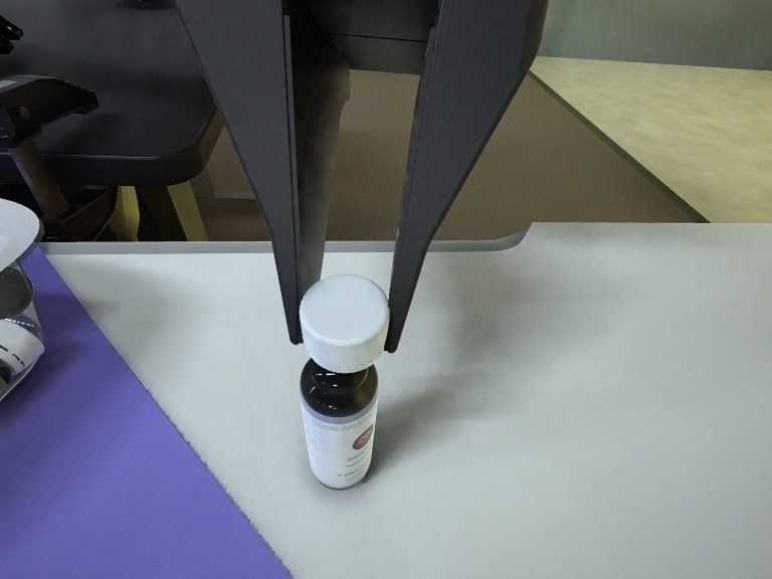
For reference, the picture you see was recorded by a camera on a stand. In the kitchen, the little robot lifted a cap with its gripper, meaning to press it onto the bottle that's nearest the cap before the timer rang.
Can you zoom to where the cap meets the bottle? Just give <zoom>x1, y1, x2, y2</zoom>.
<zoom>290, 260, 430, 400</zoom>
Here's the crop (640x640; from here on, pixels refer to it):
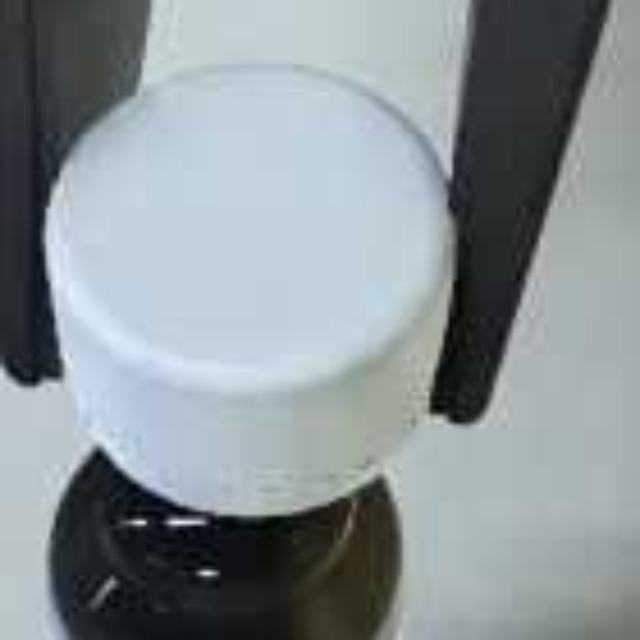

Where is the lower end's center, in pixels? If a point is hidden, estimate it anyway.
(259, 352)

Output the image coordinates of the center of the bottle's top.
(226, 457)

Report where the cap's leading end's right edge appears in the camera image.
(443, 345)

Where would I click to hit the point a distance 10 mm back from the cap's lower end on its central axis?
(253, 248)

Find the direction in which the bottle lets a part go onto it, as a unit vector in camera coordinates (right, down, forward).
[-0.07, 0.71, 0.70]

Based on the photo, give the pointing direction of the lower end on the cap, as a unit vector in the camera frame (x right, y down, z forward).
[-0.05, 0.64, 0.77]

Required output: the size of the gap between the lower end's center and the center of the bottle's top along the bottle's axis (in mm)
10.8

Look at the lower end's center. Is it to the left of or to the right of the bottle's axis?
right

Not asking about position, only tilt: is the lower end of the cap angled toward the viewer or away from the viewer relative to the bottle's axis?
away

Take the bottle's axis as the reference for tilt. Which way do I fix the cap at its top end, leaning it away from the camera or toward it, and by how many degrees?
Away from the camera, 5.9°
